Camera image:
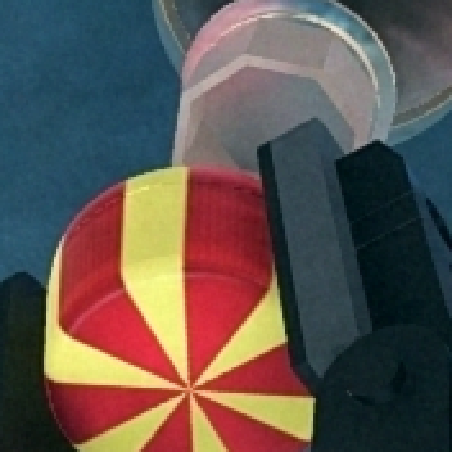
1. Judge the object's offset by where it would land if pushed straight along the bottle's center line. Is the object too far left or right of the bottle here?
left
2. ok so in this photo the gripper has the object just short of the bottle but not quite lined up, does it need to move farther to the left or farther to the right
farther to the right
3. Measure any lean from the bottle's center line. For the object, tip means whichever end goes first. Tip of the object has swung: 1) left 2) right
1
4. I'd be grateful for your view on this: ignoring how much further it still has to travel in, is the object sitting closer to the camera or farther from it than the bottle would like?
farther
